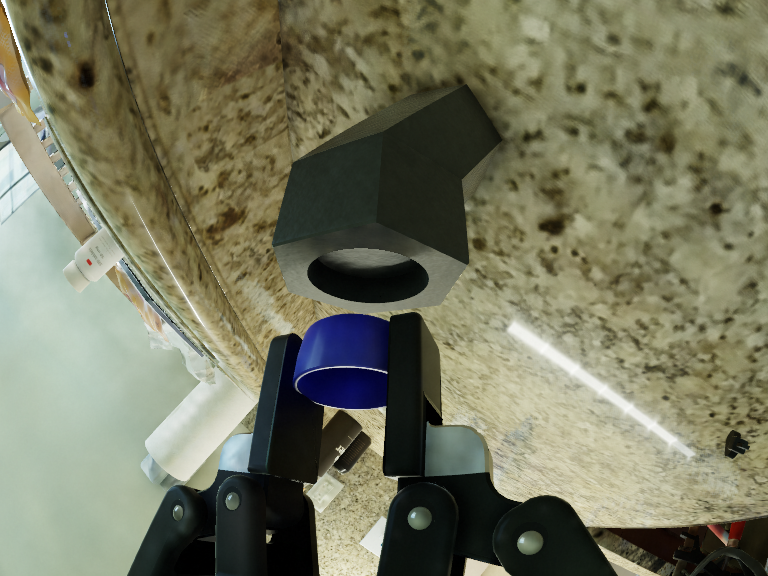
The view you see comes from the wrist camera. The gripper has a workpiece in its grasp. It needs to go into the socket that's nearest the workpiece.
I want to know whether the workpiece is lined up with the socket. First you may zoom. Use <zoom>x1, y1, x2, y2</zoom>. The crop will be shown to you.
<zoom>220, 220, 450, 450</zoom>
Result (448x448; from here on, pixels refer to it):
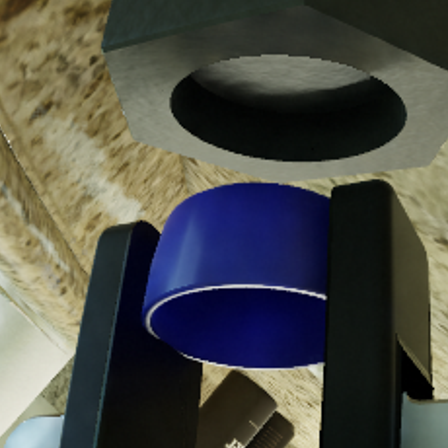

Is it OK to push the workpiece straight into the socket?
No. Tilt the workpiece's back end 14° away from the viewer, pivoting on its leading end. Then guide it straight in.

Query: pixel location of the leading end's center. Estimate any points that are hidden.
(264, 233)

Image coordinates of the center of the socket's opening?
(287, 117)

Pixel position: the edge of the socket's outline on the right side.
(406, 126)

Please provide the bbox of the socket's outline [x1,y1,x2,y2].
[170, 55, 406, 161]

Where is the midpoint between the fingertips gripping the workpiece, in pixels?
(265, 237)

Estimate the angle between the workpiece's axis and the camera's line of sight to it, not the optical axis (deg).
61°

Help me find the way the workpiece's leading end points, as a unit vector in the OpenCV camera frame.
[0.02, -0.79, 0.62]

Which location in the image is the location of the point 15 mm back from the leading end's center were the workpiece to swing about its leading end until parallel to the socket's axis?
(256, 340)

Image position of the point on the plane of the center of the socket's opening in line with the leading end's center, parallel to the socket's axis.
(274, 116)
